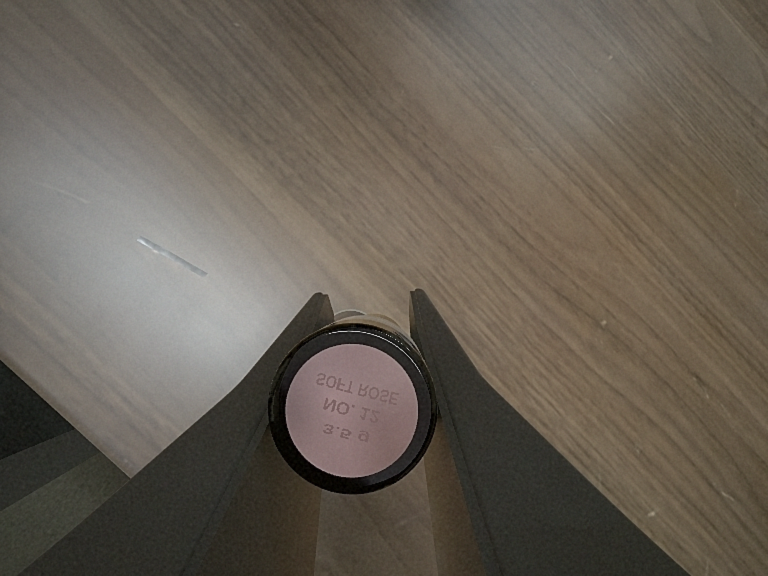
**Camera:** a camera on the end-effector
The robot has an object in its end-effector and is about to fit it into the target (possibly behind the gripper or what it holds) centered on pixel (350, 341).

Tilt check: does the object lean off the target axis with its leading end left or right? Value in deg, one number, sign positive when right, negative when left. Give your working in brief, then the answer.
Leading end at [374, 345]
50 mm back along its center line: [359, 389]
If it were straight, that would be at [448, 348]
The difference has a component of 86.3 px left
At about 7.22 px/mm, that's 86.3 / 7.22 = 12.0 mm
Its tail end leans asin(12.0 / 50) = 14° that way, so its leading end points right
=> +14
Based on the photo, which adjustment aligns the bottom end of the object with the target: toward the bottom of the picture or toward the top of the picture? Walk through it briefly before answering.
Leading end at [374, 345], target at [350, 341]
Gap along the axis ≈ 20.7 mm
Pushed straight in, it lands at [359, 345]
Its miss has a component of 3.7 px toward the bottom of the picture
Scale that way ≈ 3.43 px/mm
Offset = 3.7 / 3.43 = 1.1 mm
=> Up
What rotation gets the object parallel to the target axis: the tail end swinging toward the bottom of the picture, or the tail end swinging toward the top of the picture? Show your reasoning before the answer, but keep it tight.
Leading end at [374, 345]
50 mm back along its center line: [359, 389]
If it were straight, that would be at [448, 348]
The difference has a component of 40.7 px toward the bottom of the picture
At about 7.61 px/mm, that's 40.7 / 7.61 = 5.3 mm
Its tail end leans asin(5.3 / 50) = 6° that way, so its leading end points toward the top of the picture
=> Up
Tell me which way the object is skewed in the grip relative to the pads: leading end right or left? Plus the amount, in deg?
0°
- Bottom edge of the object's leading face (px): [374, 377]
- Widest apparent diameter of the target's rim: 61 px
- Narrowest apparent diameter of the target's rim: 60 px
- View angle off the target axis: 9°
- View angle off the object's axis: 7°
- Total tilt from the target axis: 15°
